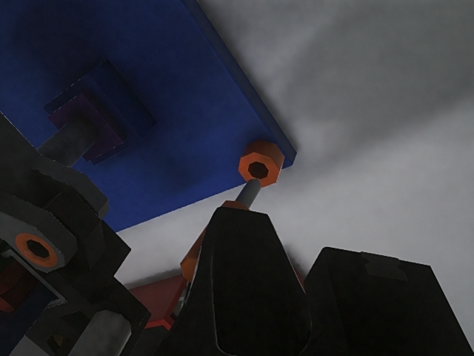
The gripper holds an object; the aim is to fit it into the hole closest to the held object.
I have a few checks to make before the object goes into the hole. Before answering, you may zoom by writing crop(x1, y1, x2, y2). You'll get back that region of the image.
crop(220, 140, 320, 240)
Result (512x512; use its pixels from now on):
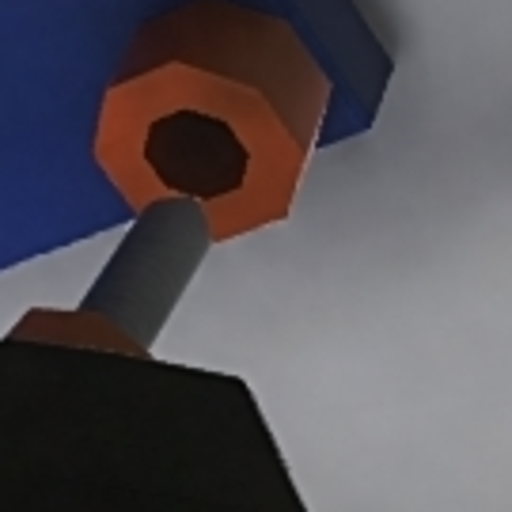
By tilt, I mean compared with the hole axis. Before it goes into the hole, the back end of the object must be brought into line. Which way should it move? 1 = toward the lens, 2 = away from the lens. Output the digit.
2
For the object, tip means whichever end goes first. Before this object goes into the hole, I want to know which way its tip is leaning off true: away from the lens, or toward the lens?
Away from the lens
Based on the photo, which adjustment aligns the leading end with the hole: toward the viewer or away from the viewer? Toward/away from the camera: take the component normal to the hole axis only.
away
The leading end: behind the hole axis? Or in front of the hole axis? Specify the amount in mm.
in front, 4.4 mm
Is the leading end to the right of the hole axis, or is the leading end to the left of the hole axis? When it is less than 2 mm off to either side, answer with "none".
none
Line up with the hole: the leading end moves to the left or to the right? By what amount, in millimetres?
left, 1.5 mm
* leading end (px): (187, 211)
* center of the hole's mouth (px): (195, 155)
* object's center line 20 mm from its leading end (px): (114, 327)
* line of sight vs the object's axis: 35.2°
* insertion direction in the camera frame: [0.30, -0.59, 0.75]
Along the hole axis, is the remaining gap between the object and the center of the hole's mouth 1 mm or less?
no
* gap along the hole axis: 12.9 mm
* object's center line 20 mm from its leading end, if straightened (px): (123, 353)
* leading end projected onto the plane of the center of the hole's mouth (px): (224, 129)
